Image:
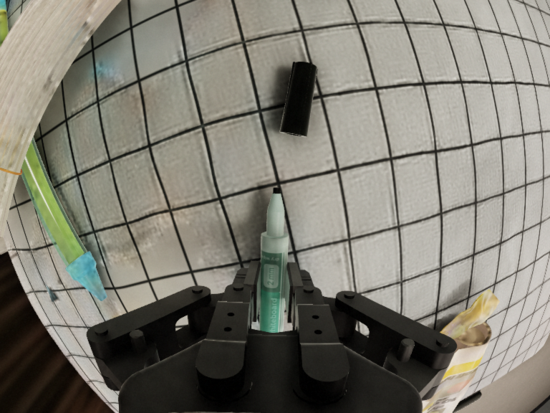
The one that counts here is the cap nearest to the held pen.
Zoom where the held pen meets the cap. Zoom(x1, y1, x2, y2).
zoom(210, 100, 350, 240)
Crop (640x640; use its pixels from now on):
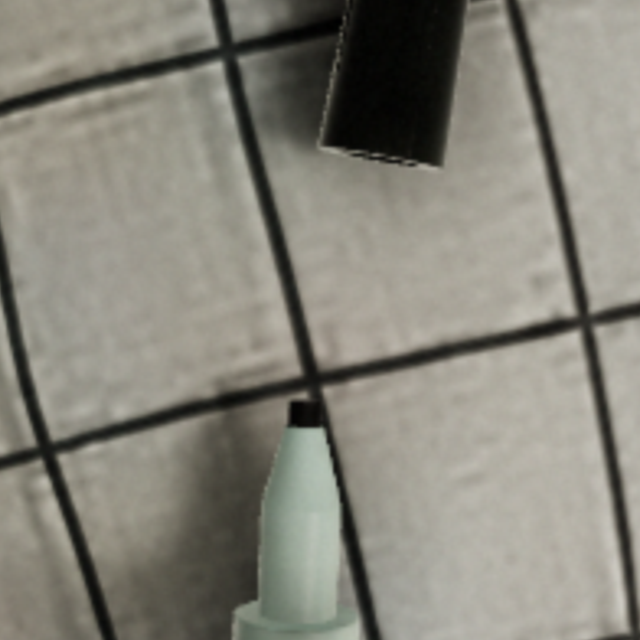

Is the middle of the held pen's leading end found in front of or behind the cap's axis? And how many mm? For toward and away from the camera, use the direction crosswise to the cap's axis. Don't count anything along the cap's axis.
Unclear from this view: probably between 13.0 mm in front and 15.0 mm behind. A closer look or another angle would help.

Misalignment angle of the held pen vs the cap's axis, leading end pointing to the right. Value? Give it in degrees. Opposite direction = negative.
-8

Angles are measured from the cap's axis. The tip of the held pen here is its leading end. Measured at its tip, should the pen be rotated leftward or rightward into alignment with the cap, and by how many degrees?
Rightward, 8°
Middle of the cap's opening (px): [381, 159]
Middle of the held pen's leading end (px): [305, 400]
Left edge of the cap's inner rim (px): [339, 152]
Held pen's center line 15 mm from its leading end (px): [300, 519]
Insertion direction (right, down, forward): [0.17, -0.96, -0.23]
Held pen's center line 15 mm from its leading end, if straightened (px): [284, 516]
